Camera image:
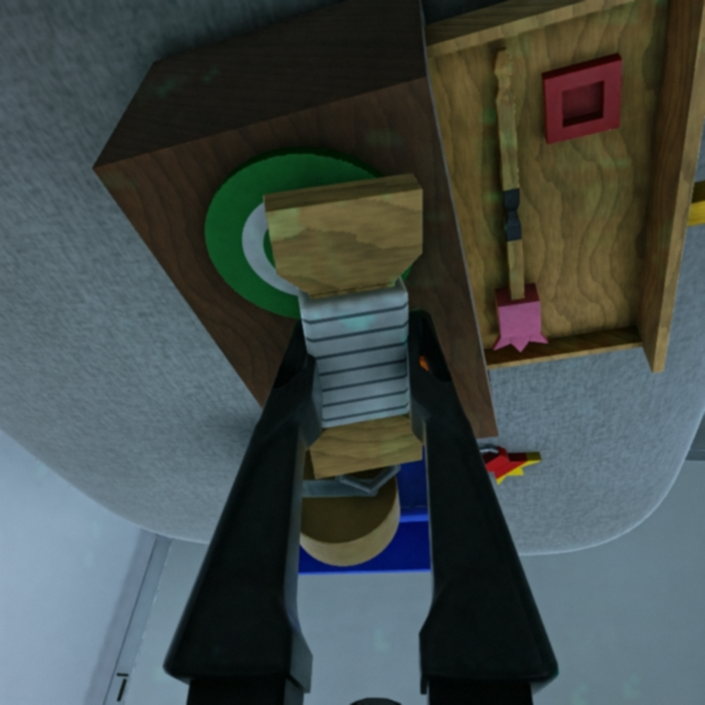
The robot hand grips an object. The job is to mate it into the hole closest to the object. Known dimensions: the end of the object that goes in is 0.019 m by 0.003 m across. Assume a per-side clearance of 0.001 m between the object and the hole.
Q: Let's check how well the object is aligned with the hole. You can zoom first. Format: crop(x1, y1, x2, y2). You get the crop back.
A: crop(250, 300, 520, 570)
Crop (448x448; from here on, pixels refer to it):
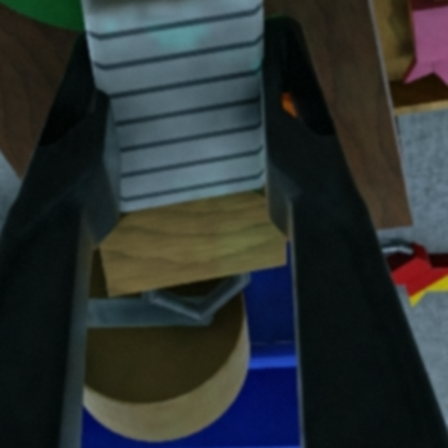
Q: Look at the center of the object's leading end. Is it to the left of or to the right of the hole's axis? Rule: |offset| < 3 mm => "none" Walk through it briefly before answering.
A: Leading end at (199, 319), hole at (148, 311)
Gap along the axis ≈ 1.4 mm
Pushed straight in, it lands at (200, 322)
Its miss has a component of 47.6 px right
Scale that way ≈ 5.52 px/mm
Offset = 47.6 / 5.52 = 8.6 mm
So: Right
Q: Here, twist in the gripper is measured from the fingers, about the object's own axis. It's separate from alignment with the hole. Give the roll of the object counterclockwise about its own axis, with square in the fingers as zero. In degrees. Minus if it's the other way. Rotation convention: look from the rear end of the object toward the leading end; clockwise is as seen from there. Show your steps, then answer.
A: Across its leading end, its midline runs from (187, 321) to (211, 316)
Square in the fingers, that would run from (187, 319) to (211, 318)
So it's rolled about 11° counterclockwise
So: +11
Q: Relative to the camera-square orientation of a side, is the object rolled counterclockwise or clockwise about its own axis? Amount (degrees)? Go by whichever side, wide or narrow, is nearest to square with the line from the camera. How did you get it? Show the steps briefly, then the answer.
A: Across its leading end, its midline runs from (187, 321) to (211, 316)
Square to the camera, that would run from (187, 320) to (211, 318)
So it's rolled about 6° counterclockwise
So: Counterclockwise, 6 degrees
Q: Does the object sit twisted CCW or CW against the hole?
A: It sits twisted 13° CCW.
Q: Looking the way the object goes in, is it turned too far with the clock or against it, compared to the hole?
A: Against it
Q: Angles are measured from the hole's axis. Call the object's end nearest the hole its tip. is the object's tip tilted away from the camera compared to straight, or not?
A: no
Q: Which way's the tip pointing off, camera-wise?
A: Toward the camera.
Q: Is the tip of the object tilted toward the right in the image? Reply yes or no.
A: no
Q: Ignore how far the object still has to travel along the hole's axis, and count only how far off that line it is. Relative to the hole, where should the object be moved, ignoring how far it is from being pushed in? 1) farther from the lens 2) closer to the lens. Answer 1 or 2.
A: 1
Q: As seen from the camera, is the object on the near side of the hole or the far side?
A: near
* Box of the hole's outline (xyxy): [91, 298, 205, 325]
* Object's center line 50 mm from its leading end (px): (179, 111)
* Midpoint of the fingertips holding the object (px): (181, 68)
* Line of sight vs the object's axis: 36 degrees
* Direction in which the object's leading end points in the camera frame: [0.08, 0.76, 0.65]
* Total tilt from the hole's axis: 10 degrees
